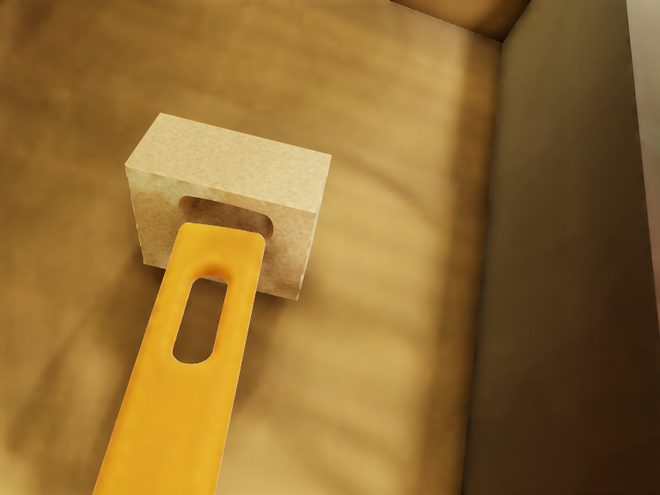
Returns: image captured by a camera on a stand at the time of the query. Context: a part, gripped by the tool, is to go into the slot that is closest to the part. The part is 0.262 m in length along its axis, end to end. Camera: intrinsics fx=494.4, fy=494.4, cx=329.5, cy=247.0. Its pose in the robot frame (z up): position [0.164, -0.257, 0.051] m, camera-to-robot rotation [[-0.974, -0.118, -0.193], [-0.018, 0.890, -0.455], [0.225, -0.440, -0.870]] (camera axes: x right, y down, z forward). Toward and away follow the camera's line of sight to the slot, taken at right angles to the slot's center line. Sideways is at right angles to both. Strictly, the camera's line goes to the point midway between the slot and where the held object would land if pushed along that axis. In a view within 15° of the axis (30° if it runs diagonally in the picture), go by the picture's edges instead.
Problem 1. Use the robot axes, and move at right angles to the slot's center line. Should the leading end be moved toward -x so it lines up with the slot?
no

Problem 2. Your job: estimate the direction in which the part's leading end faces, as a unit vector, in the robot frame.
[-0.08, -0.95, -0.29]

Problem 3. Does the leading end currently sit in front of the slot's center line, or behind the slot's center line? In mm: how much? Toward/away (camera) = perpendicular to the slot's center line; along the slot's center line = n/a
in front, 7.1 mm

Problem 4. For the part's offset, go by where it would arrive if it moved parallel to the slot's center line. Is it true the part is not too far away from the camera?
Yes
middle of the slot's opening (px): (225, 218)
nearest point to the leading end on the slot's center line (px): (214, 244)
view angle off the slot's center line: 50°

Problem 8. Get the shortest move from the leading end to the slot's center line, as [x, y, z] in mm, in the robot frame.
[2.2, 0.9, -6.7]
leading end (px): (224, 231)

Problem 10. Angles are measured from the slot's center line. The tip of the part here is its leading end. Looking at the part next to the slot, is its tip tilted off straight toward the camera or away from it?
Its tip is tilted off away from the camera.

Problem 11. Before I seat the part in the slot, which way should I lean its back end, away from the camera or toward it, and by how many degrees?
Away from the camera, by 6 degrees.

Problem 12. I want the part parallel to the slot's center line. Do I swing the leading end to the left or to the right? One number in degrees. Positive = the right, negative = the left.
6

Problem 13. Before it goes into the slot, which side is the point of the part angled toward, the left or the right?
It's angled toward the left.
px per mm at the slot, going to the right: 3.5
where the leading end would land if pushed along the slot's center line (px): (235, 205)
